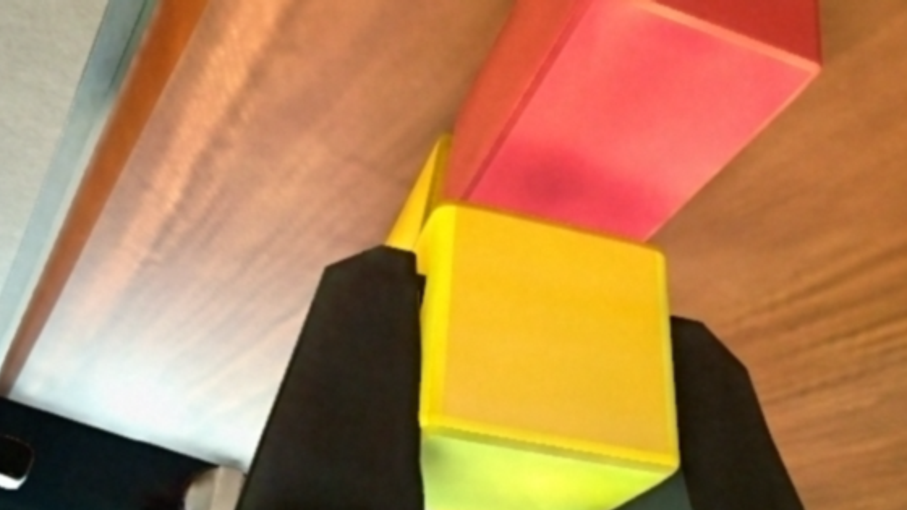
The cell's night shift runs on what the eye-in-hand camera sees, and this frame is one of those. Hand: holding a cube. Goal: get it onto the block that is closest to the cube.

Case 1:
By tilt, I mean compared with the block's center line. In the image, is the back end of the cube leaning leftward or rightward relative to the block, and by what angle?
Rightward, 6°
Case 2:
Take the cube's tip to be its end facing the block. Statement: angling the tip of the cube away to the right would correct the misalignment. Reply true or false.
true
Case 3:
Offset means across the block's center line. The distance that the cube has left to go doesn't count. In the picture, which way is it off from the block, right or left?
left
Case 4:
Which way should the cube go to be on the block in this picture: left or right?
right
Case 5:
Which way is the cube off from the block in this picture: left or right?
left
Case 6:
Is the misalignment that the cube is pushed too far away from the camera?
Yes
